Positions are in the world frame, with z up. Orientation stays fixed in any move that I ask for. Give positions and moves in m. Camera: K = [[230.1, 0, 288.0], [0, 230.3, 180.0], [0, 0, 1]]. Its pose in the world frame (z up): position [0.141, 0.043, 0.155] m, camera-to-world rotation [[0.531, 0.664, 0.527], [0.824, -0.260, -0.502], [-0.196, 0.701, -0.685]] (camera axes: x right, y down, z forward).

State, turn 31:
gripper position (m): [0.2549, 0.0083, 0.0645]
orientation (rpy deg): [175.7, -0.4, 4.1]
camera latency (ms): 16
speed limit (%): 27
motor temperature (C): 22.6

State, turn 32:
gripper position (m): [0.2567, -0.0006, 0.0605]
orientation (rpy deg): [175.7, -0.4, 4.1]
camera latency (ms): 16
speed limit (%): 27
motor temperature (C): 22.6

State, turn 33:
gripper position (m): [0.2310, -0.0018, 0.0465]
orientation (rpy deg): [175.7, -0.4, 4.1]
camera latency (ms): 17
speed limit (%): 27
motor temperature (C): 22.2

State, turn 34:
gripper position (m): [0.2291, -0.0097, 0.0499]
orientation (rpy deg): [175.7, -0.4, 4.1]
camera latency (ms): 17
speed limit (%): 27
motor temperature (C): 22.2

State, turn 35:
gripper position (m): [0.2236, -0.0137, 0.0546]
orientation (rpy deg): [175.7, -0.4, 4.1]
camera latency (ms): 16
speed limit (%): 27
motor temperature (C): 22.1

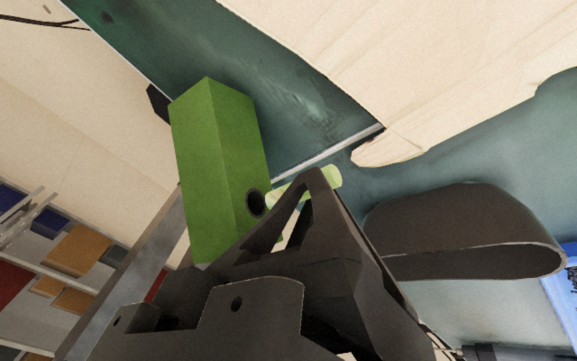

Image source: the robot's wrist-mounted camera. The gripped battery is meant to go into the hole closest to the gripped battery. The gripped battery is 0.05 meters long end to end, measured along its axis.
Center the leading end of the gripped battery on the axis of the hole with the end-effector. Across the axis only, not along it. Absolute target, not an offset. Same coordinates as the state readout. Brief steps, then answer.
Now at [0.2236, -0.0137, 0.0546]
Move by [-0.0057, 0.0000, 0.0029]
x: 0.2236 - 0.0057 = 0.2179
y: -0.0137 + 0.0000 = -0.0137
z: 0.0546 + 0.0029 = 0.0575
So: [0.2179, -0.0137, 0.0575]
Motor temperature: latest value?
22.1 C
